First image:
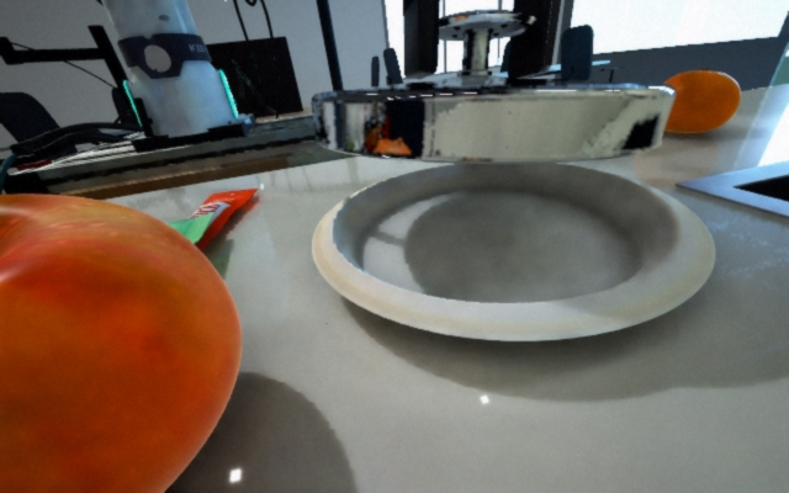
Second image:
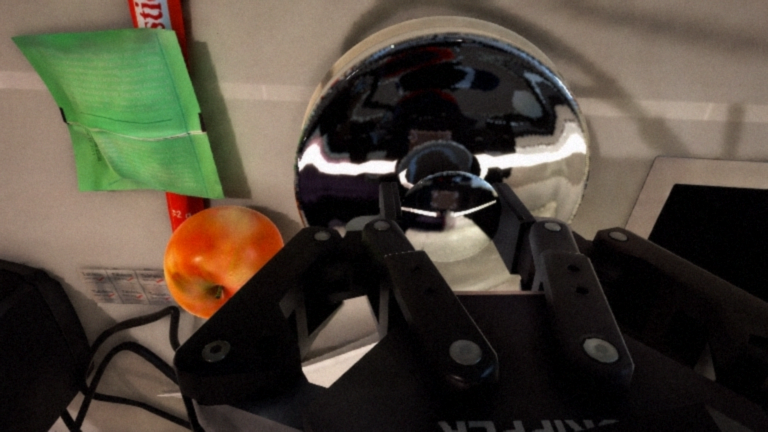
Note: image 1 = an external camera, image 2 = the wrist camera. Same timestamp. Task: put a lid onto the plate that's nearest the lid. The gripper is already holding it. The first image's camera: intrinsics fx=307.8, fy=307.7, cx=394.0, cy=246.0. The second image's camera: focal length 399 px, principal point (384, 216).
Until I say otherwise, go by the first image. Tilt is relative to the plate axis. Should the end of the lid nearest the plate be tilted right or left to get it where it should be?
right
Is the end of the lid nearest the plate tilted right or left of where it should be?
left
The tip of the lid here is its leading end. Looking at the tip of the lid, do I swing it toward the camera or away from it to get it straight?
Away
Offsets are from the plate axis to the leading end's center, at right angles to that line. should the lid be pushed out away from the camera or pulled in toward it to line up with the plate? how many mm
pulled in toward the camera, 9.5 mm
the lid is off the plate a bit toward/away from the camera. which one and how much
away, 9.5 mm
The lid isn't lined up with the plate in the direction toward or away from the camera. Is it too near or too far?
Too far
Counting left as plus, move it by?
-7.0 mm
